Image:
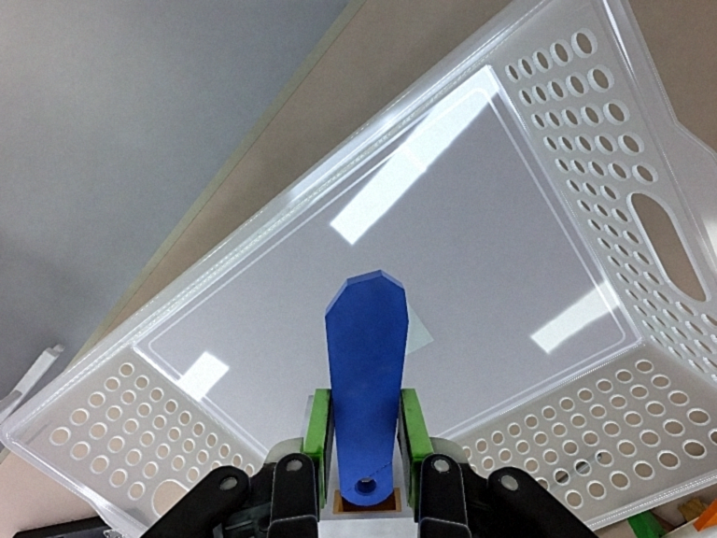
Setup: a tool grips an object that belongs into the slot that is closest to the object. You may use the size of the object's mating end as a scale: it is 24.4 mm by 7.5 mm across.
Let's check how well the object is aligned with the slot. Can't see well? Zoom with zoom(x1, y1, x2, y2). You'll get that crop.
zoom(270, 318, 490, 538)
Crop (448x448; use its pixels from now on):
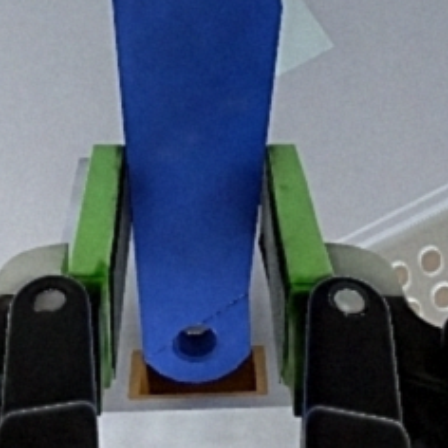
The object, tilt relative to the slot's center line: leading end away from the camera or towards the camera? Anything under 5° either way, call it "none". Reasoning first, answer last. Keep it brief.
Leading end at x=196, y=368
50 mm back along its center line: x=196, y=192
If it were straight, that would be at x=175, y=204
The difference has a component of 9.8 px away from the camera
At about 3.64 px/mm, that's 9.8 / 3.64 = 2.7 mm
Its tail end leans asin(2.7 / 50) = 3° that way, so its leading end points towards the camera
Answer: none
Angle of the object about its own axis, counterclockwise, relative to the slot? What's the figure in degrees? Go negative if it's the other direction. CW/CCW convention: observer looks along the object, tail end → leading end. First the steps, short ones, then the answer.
Across its leading end, its midline runs from x=172, y=369 to x=219, y=367
Matched to the slot, that would run from x=172, y=367 to x=219, y=369
So it's rolled about 4° counterclockwise
Answer: 4
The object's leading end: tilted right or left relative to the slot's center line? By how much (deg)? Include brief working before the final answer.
Leading end at x=196, y=368
50 mm back along its center line: x=196, y=192
If it were straight, that would be at x=175, y=204
The difference has a component of 21.6 px right
At about 4.81 px/mm, that's 21.6 / 4.81 = 4.5 mm
Its tail end leans asin(4.5 / 50) = 5° that way, so its leading end points left
Answer: 5° left
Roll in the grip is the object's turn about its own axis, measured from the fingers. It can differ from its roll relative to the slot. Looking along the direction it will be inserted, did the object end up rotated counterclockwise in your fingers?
Yes
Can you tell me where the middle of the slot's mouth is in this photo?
x=197, y=371
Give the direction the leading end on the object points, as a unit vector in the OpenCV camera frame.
[0.01, 0.95, 0.32]
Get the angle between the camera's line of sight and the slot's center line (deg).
35
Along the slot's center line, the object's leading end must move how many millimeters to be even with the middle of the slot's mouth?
1.7 mm
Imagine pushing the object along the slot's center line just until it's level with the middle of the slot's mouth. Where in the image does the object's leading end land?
x=196, y=373
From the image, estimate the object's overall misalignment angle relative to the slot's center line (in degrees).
6
